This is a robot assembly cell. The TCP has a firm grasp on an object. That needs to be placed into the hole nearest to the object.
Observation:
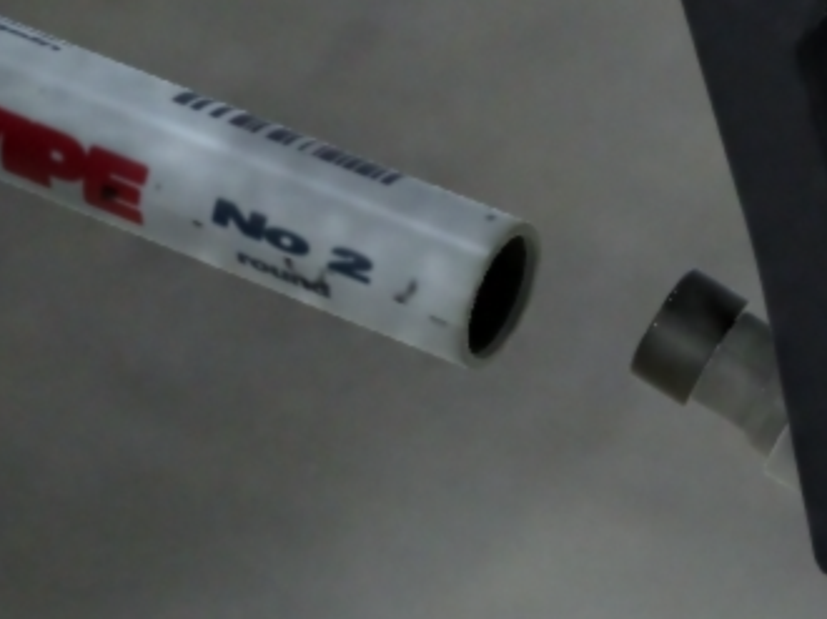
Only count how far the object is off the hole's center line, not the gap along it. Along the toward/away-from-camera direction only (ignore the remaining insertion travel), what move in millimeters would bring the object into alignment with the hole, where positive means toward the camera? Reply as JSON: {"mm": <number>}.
{"mm": 2.3}
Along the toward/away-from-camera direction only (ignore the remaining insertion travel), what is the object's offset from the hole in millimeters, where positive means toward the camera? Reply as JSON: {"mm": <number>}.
{"mm": -2.3}
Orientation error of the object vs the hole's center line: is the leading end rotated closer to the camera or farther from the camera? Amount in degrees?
closer, 14°
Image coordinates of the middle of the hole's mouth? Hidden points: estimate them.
(502, 296)
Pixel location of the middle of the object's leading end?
(660, 318)
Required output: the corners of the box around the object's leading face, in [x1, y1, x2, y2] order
[626, 265, 693, 373]
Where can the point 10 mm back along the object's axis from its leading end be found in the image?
(753, 376)
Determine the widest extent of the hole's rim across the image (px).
132 px
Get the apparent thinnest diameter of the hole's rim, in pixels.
48 px
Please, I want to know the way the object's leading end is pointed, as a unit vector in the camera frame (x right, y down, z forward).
[-0.85, -0.51, 0.09]
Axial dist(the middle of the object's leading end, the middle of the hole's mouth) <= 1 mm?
no
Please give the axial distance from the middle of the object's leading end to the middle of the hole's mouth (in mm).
14.3 mm
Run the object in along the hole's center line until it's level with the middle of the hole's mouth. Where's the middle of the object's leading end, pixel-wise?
(524, 265)
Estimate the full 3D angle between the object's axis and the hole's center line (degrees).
17°
